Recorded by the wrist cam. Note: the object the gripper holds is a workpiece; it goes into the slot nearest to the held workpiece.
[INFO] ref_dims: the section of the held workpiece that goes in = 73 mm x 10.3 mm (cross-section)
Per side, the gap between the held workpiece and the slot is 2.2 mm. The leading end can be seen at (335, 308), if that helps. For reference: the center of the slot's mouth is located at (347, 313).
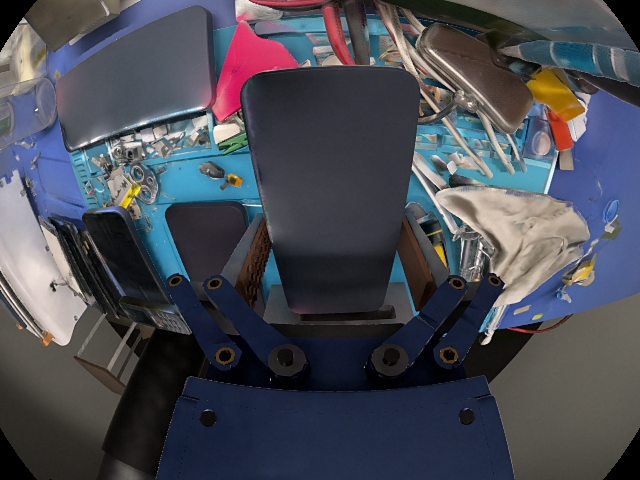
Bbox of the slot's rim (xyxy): [297, 304, 396, 320]
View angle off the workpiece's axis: 31°
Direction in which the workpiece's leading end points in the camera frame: [0.06, 0.73, 0.68]
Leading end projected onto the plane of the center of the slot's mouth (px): (336, 309)
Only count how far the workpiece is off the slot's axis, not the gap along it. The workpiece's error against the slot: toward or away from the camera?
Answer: Away
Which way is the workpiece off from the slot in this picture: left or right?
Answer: left
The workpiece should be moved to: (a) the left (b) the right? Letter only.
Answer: b
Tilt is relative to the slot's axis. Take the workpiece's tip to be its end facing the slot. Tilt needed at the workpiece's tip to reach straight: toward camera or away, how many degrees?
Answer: Toward, 9°
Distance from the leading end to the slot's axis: 9.5 mm
